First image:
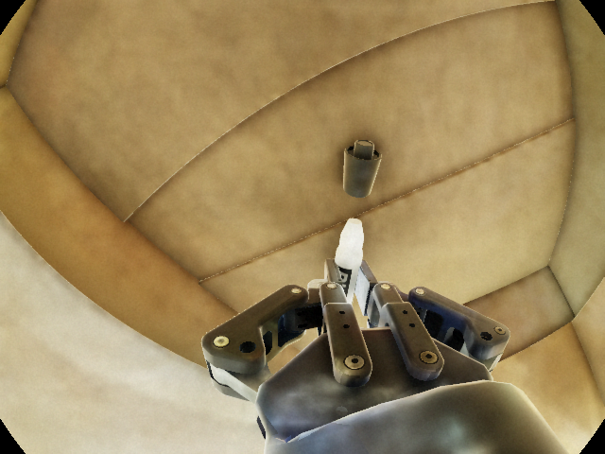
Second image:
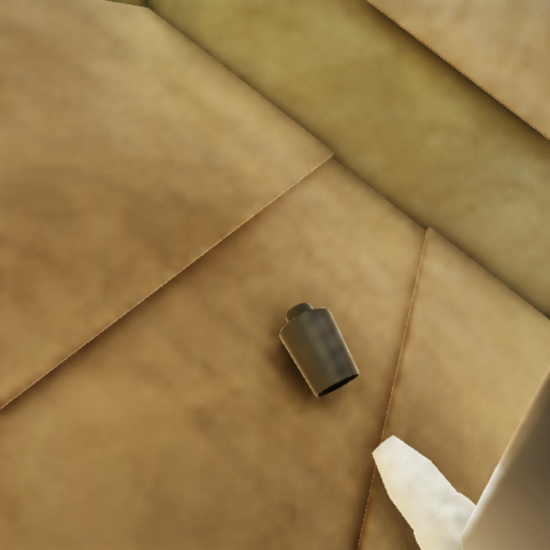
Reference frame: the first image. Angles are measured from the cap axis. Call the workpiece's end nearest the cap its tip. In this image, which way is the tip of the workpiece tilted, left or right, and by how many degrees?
Left, 3 degrees
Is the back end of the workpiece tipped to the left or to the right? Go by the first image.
right
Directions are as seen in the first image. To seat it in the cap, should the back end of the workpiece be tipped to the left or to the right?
left
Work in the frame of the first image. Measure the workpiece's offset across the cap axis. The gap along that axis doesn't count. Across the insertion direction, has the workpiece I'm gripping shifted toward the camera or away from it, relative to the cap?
It has shifted toward the camera.
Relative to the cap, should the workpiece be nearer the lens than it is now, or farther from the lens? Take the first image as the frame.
Farther
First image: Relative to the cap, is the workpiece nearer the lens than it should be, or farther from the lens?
Nearer
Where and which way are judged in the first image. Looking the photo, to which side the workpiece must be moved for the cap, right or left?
Left
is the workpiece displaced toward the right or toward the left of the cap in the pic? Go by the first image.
toward the right
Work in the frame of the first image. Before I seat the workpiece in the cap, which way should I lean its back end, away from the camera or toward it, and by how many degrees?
Away from the camera, by 15 degrees.
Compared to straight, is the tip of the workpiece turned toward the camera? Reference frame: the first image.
No
